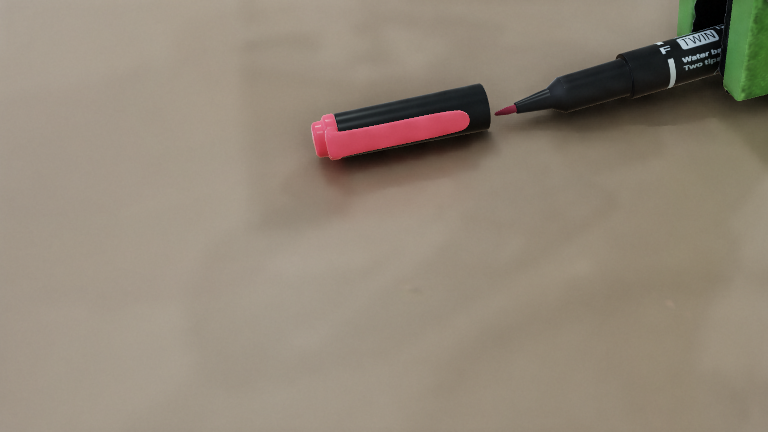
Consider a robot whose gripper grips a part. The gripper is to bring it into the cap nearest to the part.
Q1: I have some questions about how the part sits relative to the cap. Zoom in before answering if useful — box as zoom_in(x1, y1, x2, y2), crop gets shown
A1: zoom_in(450, 30, 630, 210)
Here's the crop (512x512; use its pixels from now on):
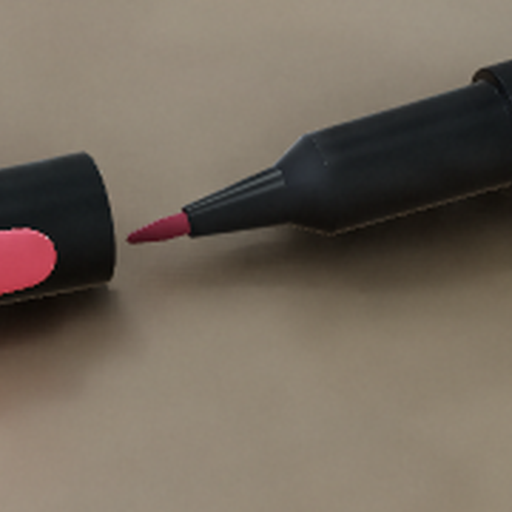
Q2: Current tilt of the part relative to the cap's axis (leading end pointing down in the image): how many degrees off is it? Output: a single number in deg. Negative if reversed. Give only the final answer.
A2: 4.7
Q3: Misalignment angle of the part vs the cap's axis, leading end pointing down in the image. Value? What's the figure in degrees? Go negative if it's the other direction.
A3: 4.7
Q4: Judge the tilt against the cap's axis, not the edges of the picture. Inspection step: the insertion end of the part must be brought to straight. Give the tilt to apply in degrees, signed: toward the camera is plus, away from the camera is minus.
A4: 3.5°
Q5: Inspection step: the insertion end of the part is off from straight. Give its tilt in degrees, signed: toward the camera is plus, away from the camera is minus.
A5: -3.5°
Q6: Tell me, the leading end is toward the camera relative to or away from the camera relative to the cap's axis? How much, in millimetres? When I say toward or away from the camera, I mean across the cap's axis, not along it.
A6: Away, 1 mm
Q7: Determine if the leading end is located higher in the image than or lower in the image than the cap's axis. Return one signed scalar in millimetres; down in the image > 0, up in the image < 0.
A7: 2
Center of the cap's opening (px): (96,217)
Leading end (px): (126,240)
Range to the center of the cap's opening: 19.2 cm
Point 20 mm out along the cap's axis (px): (332,169)
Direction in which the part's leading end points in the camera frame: [-0.96, 0.28, -0.03]
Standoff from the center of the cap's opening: 2 mm
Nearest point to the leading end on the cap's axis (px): (124,211)
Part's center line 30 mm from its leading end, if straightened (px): (475,169)
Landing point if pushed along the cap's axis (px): (98,246)
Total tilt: 5.8 degrees
